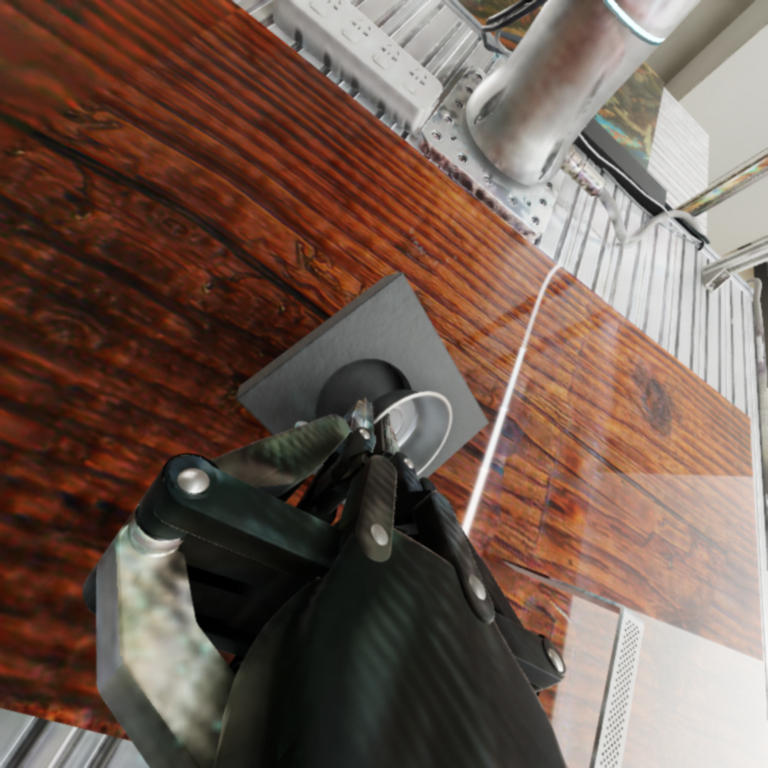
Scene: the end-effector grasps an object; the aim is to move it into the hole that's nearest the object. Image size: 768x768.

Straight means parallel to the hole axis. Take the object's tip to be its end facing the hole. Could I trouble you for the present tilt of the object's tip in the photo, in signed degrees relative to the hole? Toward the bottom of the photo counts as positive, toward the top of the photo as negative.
-18°

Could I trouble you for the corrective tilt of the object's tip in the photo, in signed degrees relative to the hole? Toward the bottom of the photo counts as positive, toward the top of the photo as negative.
+18°

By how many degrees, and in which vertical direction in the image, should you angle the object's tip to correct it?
18° down

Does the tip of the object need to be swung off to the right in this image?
Yes.

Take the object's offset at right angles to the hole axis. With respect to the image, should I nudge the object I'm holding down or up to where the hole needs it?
up

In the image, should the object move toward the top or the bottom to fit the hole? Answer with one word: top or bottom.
top

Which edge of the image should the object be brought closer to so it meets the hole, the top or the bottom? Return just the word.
top

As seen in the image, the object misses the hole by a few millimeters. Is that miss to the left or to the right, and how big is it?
To the right, 8 mm
